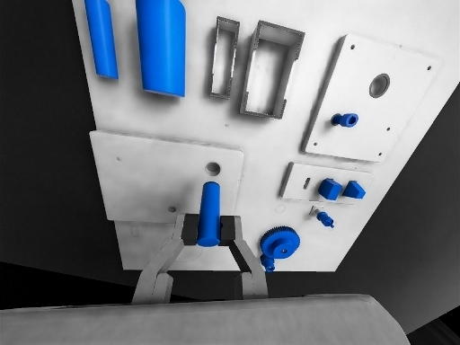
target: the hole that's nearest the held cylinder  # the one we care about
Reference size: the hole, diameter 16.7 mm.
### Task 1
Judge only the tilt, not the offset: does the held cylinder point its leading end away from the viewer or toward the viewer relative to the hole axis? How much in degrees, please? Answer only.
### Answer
Toward, 21°

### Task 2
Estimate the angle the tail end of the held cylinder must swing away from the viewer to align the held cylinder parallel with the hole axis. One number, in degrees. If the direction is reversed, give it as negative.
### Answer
-21

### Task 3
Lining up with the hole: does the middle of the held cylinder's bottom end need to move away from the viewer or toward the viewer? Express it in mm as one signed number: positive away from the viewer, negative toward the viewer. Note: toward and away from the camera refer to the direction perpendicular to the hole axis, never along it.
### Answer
-5

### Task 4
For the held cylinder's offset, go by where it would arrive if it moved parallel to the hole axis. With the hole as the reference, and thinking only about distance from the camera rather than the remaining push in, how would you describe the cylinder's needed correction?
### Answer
Closer to the camera

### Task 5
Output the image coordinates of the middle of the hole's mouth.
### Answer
(212, 169)

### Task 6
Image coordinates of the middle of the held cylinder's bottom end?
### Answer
(211, 186)

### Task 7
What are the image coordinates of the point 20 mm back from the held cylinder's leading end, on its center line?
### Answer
(210, 205)

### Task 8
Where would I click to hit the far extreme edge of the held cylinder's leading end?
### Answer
(211, 192)

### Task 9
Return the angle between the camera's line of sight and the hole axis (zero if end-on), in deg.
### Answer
22°

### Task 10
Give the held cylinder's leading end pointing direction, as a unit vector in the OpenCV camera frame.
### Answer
[-0.05, -0.69, 0.72]

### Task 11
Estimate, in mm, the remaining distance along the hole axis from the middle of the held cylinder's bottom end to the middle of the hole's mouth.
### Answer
Can't tell exactly from this far: probably 28 to 45 mm. A closer look would settle it.

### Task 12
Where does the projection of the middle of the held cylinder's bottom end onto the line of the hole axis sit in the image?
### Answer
(211, 182)

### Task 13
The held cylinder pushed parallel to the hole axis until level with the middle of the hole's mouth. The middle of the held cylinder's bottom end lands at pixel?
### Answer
(212, 173)
